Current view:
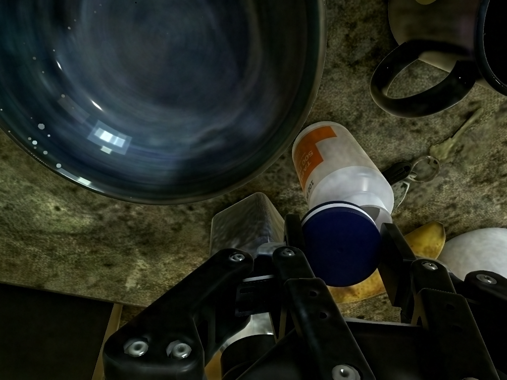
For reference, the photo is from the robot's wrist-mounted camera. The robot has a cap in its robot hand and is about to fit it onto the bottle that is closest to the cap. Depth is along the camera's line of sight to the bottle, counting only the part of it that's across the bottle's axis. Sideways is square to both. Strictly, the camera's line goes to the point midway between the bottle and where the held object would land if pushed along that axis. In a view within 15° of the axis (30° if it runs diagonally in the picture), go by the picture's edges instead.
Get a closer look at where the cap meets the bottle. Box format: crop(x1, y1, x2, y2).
crop(200, 150, 430, 380)
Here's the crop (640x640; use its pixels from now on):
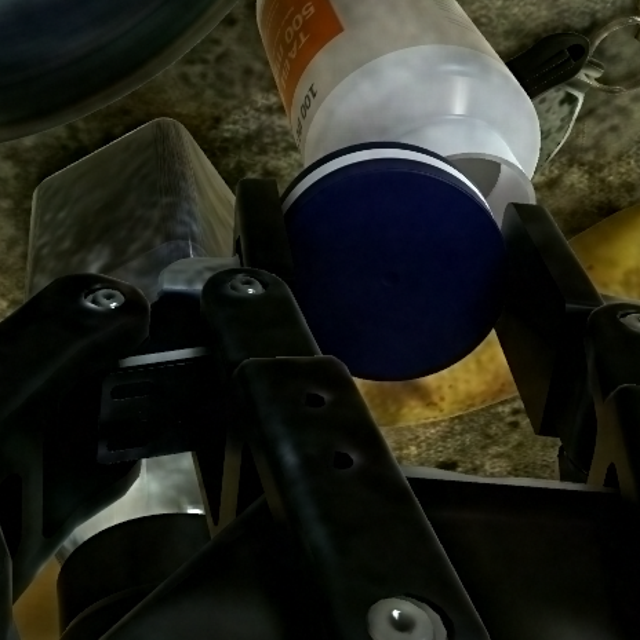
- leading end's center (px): (379, 246)
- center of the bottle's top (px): (455, 218)
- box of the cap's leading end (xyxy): [266, 140, 494, 347]
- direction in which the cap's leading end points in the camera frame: [0.10, -0.27, 0.96]
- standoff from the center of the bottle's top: 15.7 mm
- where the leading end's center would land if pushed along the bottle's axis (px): (358, 194)
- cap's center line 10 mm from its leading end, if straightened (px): (393, 284)
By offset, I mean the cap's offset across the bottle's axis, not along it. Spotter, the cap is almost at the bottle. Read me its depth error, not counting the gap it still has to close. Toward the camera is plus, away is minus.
+15.1 mm
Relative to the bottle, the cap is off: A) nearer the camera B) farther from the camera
A
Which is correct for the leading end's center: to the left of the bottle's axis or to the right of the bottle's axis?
left
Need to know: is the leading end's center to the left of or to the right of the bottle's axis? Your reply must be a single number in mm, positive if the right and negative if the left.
-15.0
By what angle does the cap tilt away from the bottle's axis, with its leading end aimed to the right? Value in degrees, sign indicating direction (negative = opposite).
0
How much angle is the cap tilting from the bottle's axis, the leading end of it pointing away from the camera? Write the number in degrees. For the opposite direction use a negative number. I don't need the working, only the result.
18
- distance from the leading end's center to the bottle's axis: 21.3 mm
